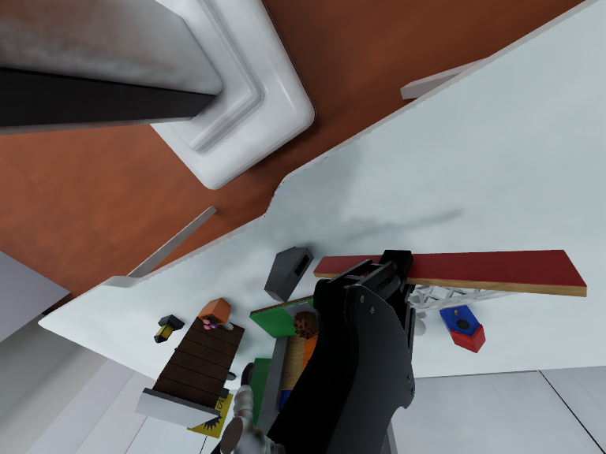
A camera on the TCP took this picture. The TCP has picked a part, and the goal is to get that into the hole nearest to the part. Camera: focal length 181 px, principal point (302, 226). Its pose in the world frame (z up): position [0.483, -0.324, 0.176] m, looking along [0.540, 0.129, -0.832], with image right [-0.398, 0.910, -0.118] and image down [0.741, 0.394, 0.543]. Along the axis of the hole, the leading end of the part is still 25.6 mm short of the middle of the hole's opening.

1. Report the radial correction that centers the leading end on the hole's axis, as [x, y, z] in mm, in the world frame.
[0.1, 0.0, 0.2]
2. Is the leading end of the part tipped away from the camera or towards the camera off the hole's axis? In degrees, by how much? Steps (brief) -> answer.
If it were straight, the part would be seen about 49° from end-on
It's seen about 51° from end-on
Its rear end leans 51 - 49 = 2° away from the camera, so its leading end points towards the camera
So: 2° towards
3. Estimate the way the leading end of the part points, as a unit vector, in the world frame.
[0.76, -0.51, -0.42]
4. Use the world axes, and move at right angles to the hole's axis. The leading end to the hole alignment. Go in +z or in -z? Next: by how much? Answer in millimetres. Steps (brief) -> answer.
Move down in the image ≈ 0.2 mm, along [0.65, 0.27, 0.71]
Move away from the camera ≈ -0.1 mm, along [0.23, 0.82, -0.53]
z: 0.2 × 0.71 + -0.1 × -0.53 = 0.2 mm
So: 0.2 mm +z
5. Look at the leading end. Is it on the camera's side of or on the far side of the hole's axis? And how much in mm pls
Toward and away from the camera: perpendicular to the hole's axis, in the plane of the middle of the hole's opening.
0.1 mm to the far side
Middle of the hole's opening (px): (302, 265)
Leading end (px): (319, 266)
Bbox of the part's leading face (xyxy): [312, 256, 326, 277]
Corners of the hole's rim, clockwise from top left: (305, 253), (309, 259), (298, 276), (293, 271)
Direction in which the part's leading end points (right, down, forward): [-0.71, 0.14, 0.69]
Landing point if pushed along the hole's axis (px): (302, 264)
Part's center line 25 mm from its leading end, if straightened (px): (339, 268)
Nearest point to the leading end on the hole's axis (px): (319, 266)
